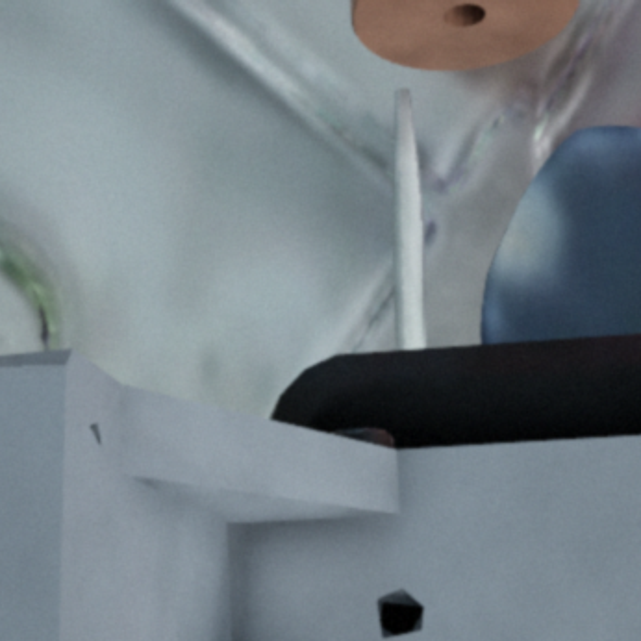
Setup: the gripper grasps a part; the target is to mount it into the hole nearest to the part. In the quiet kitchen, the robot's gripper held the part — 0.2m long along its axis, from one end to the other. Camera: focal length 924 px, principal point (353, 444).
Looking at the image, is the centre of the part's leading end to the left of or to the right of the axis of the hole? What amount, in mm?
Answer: left, 12.1 mm

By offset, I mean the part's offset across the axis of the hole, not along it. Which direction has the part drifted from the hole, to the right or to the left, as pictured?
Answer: It has drifted to the left.

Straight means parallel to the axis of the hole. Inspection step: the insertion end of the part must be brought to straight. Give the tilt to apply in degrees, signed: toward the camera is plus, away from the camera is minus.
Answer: -4°

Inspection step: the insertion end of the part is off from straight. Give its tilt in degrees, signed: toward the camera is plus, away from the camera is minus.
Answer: 4°

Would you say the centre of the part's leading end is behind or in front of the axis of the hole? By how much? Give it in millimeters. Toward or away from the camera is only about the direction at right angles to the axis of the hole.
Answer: behind, 7.8 mm

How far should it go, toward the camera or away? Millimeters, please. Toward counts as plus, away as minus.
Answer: +7.8 mm
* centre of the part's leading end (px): (402, 90)
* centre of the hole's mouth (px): (464, 15)
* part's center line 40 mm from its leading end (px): (409, 301)
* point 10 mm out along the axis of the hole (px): (467, 68)
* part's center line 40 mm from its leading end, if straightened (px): (412, 297)
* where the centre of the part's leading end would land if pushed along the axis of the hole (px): (399, 44)
